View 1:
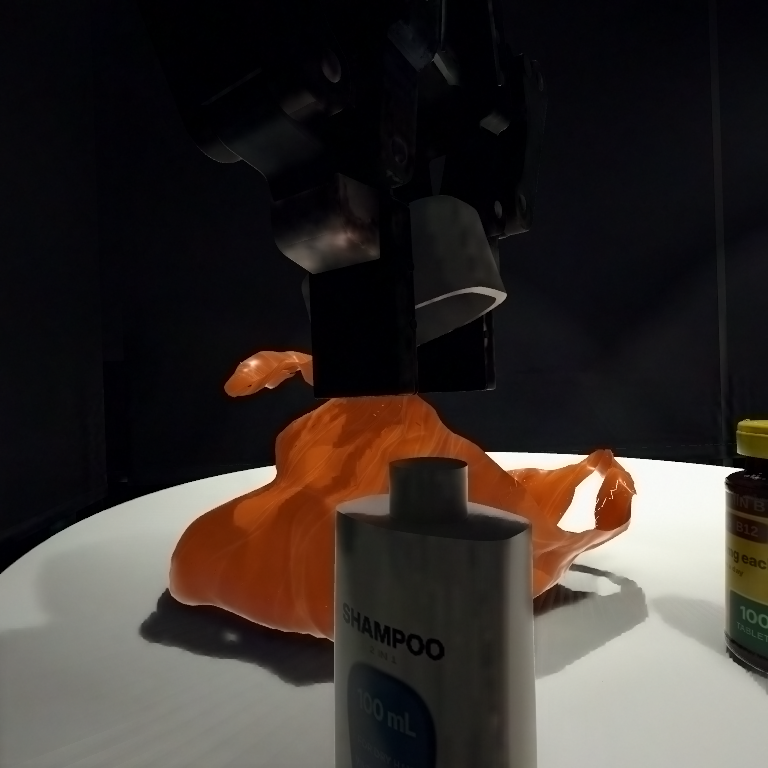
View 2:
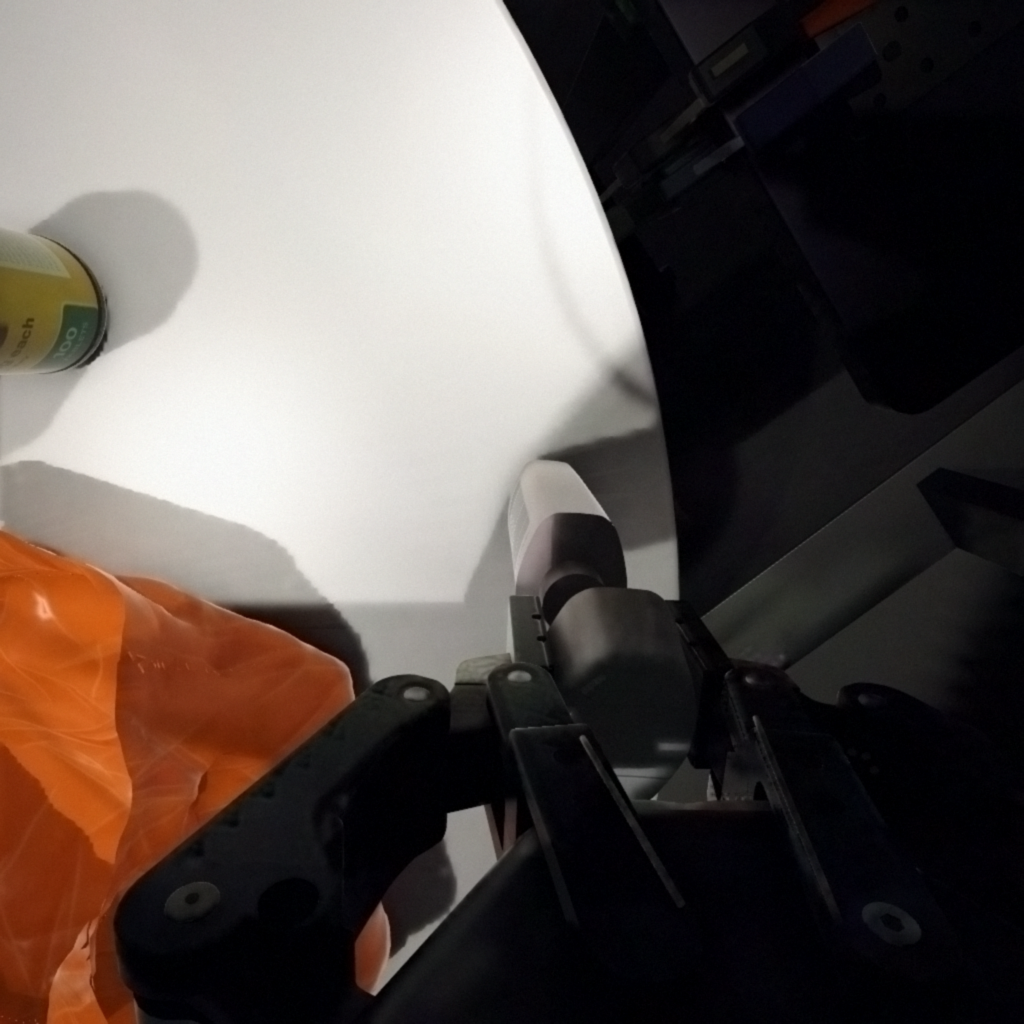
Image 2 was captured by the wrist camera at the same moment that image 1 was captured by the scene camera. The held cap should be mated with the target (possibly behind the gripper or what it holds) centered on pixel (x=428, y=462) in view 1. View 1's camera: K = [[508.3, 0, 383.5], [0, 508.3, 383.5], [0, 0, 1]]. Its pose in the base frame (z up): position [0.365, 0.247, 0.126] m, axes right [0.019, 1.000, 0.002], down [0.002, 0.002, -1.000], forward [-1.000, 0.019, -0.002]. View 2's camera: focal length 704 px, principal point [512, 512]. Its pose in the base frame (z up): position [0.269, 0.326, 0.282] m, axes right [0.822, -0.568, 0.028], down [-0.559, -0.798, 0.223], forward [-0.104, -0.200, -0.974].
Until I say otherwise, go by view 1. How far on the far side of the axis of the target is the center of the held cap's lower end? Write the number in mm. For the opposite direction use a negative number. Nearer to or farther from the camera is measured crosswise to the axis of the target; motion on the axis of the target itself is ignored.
-1
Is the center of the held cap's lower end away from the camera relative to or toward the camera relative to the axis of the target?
Toward
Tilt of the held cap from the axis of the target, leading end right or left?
Right
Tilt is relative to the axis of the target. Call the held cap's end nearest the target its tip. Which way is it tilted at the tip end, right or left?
right
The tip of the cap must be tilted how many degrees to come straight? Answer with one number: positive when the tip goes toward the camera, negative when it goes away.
-10°
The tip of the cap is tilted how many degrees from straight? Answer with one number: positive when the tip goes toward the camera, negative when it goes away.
+10°
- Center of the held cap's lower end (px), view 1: [409, 333]
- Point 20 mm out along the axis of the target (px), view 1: [428, 374]
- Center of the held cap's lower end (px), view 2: [604, 666]
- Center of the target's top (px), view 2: [576, 606]
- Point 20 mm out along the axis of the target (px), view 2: [586, 636]
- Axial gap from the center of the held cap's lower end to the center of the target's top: 29 mm
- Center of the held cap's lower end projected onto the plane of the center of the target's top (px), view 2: [586, 617]
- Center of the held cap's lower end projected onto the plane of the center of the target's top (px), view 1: [409, 462]
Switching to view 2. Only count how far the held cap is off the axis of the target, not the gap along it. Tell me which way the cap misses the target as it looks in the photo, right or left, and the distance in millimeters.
Right, 2 millimeters
